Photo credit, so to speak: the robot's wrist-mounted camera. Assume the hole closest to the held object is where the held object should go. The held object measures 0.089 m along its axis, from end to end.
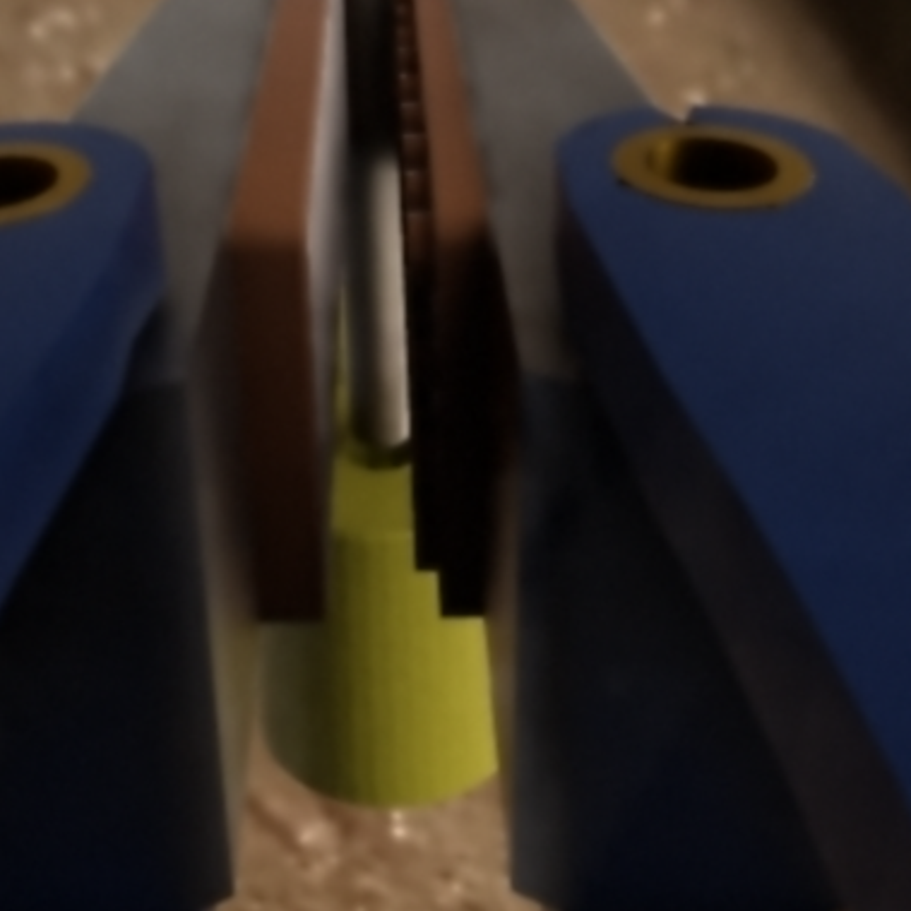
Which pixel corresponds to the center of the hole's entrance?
[381, 448]

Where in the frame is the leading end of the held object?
[380, 431]

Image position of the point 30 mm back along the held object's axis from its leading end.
[371, 119]

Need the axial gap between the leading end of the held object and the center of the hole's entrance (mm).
1.8 mm

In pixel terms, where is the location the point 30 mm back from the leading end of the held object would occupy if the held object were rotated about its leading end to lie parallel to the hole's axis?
[369, 112]

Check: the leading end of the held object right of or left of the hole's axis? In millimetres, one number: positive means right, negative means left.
0.0

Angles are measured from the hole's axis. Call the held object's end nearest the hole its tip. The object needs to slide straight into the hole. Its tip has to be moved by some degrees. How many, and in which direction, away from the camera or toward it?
3 degrees, toward the camera.

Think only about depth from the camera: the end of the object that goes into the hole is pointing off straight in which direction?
Away from the camera

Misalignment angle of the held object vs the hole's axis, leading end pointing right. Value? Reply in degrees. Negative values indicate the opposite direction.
0

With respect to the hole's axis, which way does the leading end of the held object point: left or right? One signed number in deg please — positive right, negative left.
0
